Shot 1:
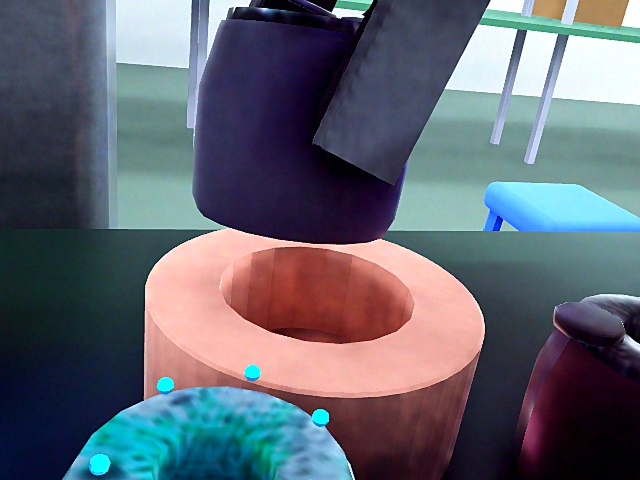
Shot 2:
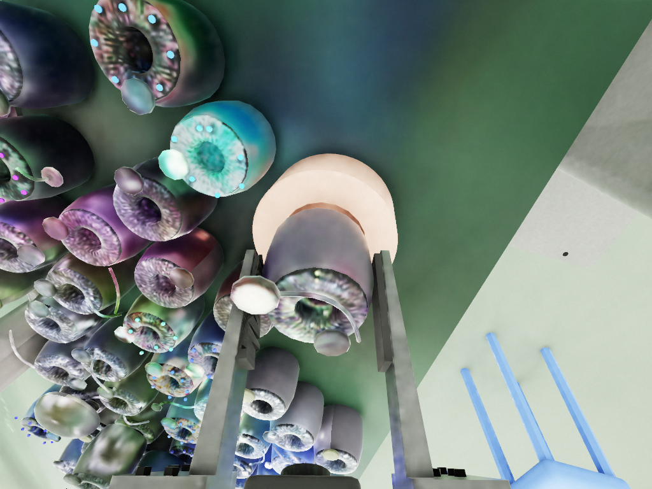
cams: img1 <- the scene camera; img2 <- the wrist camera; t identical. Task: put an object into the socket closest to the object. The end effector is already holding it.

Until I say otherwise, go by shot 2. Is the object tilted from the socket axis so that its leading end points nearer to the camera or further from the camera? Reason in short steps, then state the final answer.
If it were straight, the object would be seen about 31° from end-on
It's seen about 35° from end-on
Its rear end leans 35 - 31 = 4° further from the camera, so its leading end points nearer to the camera
Answer: nearer
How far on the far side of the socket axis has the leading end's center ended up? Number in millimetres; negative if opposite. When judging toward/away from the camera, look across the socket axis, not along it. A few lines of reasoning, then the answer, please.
Shot 2: leading end at [319, 246], socket at [322, 242]
Shot 1: leading end at [292, 216], socket at [317, 288]
Let g be the gap along the axis, d the offset away from shot 2's camera, and s the offset to the right in shot 2
s ≈ -1.1 mm
In shot 2 it looks 2.7 mm out along the axis: 0.51 g + 0.86 d + 0.01 s = 2.7
In shot 1 it looks 17.0 mm out along the axis: 0.88 g + 0.14 d + 0.45 s = 17.0
Solving: g = 21.4 mm, d = -9.5 mm
Answer: -9.5
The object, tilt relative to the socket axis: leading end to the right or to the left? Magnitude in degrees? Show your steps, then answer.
Leading end at [319, 246]
50 mm back along its center line: [316, 317]
If it were straight, that would be at [300, 308]
The difference has a component of 18.1 px to the right
At about 2.48 px/mm, that's 18.1 / 2.48 = 7.3 mm
Its rear end leans asin(7.3 / 50) = 8° that way, so its leading end points to the left
Answer: left, 8°
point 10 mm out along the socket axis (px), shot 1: [322, 255]
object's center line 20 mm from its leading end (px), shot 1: [303, 137]
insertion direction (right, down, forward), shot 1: [-0.12, 0.91, 0.40]
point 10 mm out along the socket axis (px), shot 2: [320, 250]
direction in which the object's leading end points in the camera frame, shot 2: [0.01, -0.57, 0.82]
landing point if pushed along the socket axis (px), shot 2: [325, 228]
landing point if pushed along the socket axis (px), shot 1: [284, 290]
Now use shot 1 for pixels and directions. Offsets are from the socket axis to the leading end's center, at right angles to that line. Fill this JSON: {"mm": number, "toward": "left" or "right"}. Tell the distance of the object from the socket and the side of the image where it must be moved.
{"mm": 8.8, "toward": "right"}
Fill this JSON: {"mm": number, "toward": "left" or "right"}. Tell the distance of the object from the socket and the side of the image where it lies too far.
{"mm": 8.8, "toward": "left"}
